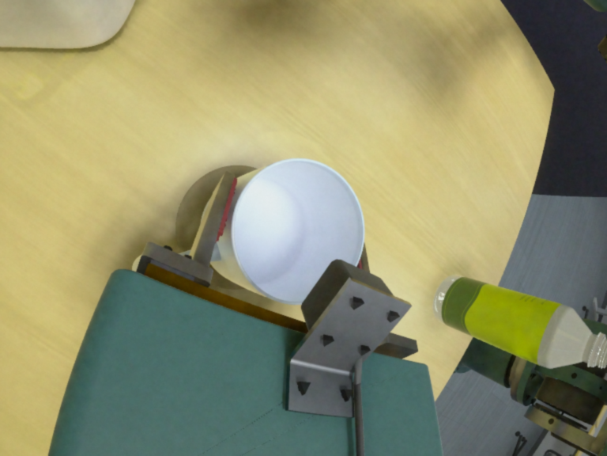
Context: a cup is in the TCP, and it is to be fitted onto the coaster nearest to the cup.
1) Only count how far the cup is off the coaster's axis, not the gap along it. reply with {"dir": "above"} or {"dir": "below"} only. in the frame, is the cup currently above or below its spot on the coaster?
{"dir": "below"}
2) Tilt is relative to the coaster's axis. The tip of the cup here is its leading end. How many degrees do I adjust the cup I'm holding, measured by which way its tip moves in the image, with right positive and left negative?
3.2°
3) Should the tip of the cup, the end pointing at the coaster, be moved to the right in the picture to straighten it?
Yes
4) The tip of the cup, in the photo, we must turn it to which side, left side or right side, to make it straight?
right
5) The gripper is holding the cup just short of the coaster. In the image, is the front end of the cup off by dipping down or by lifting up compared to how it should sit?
down
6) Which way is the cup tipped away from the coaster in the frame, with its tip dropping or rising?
dropping
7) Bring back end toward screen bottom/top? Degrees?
Toward screen bottom, 5.7°
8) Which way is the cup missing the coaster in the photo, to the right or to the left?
It's missing it to the right.
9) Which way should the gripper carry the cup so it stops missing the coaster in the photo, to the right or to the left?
It should carry it to the left.
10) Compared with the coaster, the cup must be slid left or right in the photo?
Left
